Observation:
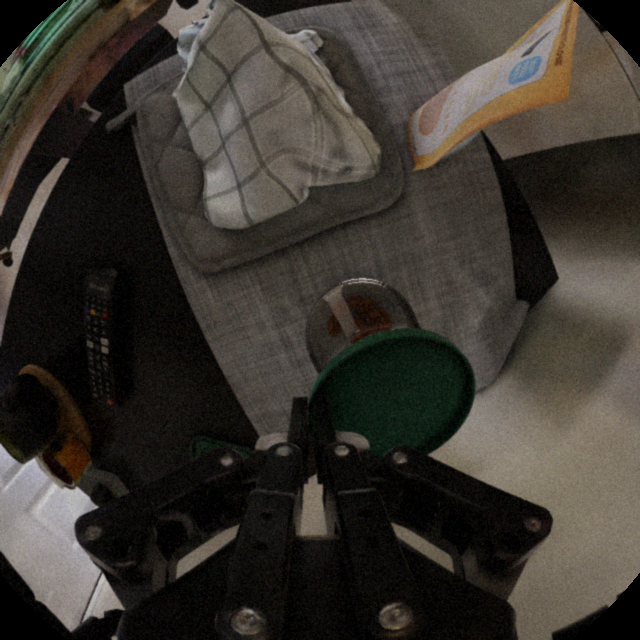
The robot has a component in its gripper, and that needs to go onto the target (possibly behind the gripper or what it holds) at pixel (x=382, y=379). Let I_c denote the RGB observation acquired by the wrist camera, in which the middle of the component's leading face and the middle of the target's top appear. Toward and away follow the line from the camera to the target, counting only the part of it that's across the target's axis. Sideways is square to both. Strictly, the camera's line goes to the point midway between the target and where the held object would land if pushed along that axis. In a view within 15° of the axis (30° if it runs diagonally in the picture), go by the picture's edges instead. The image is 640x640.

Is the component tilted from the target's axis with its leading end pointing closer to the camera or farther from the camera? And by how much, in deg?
closer, 4°

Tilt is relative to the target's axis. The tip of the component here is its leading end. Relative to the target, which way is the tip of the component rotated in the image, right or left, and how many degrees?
Right, 2 degrees

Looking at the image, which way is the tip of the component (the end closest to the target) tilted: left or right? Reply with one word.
right

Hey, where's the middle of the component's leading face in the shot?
(393, 404)

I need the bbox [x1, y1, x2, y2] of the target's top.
[323, 323, 436, 424]

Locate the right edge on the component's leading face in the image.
(469, 368)

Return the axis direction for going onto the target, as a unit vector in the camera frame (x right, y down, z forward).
[-0.03, -0.31, 0.95]

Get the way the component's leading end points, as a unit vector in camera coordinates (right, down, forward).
[-0.03, -0.39, 0.92]

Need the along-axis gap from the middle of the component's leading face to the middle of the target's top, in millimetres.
26.1 mm

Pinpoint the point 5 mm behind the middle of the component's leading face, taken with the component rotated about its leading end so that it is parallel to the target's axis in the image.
(396, 410)

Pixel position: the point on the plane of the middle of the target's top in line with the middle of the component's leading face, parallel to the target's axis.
(382, 379)
